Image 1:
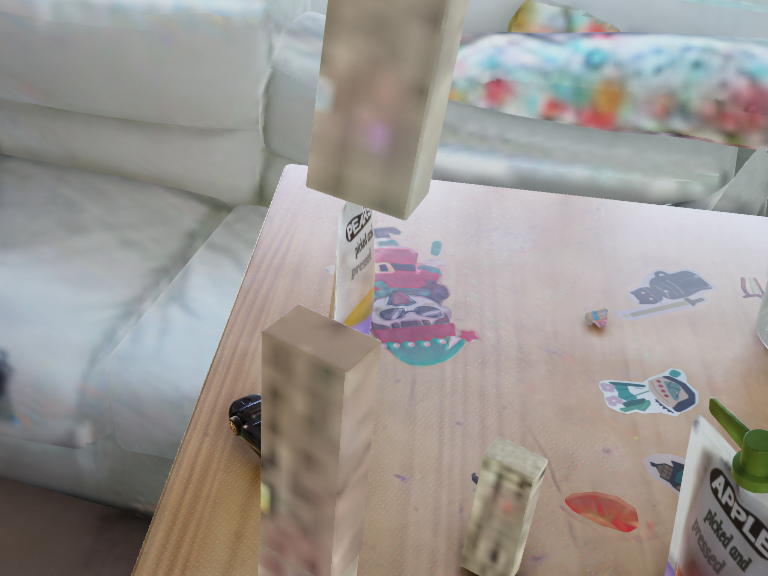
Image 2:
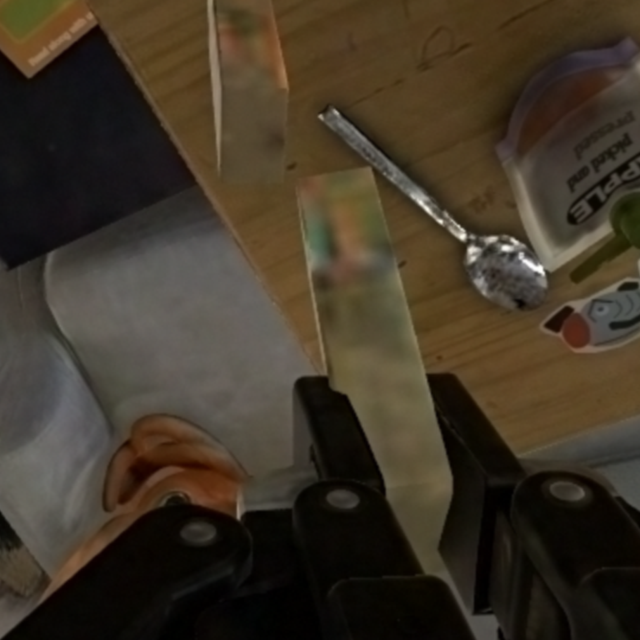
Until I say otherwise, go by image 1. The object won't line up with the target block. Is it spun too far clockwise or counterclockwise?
It's spun 10° too far counterclockwise.

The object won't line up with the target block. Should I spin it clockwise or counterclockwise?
Spin it 10° clockwise.

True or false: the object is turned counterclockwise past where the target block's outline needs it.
True

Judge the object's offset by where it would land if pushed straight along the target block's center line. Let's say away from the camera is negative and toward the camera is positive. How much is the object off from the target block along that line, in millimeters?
-12.7 mm

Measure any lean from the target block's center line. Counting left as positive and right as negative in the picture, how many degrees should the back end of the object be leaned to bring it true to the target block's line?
4°

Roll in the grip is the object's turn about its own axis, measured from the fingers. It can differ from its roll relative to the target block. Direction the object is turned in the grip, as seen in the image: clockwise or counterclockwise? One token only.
counterclockwise

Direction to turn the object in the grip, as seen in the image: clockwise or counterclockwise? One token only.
clockwise

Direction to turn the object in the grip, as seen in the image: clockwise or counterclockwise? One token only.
clockwise

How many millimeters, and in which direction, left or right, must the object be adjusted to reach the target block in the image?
8.3 mm, left
